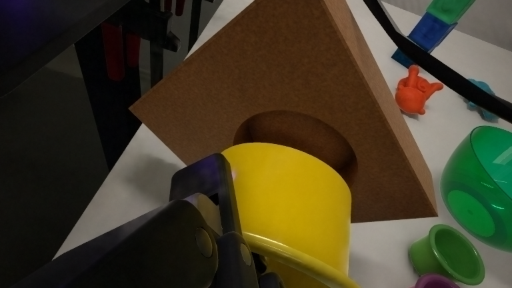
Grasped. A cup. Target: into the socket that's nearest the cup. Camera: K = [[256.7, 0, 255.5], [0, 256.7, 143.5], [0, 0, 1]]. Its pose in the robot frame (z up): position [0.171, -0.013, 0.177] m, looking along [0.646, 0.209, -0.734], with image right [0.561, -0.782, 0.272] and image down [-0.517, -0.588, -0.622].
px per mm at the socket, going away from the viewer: 1.1
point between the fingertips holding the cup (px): (210, 180)
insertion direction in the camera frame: [0.34, -0.65, 0.68]

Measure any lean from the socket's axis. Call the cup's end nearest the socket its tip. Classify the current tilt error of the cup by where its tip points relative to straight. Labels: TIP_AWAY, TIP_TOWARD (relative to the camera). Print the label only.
TIP_TOWARD

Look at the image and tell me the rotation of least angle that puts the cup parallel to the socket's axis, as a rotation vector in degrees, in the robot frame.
[-2, 6, -5]

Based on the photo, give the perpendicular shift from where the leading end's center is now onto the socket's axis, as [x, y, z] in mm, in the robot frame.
[0.8, -3.0, -10.3]

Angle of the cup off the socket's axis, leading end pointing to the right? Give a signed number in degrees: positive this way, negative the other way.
-3.6
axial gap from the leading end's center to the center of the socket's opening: 26.6 mm
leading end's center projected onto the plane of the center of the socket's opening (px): (292, 150)
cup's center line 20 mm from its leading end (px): (269, 220)

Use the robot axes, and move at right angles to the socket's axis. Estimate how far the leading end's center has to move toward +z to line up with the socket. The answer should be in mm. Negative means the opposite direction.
-10.3
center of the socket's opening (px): (290, 162)
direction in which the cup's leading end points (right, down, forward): [0.30, -0.74, 0.60]

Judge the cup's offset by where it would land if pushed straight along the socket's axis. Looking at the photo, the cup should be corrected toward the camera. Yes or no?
No

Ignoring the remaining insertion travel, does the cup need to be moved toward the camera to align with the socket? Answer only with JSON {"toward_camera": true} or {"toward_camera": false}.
{"toward_camera": false}

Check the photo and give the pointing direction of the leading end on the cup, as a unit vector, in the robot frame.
[0.94, 0.33, 0.11]
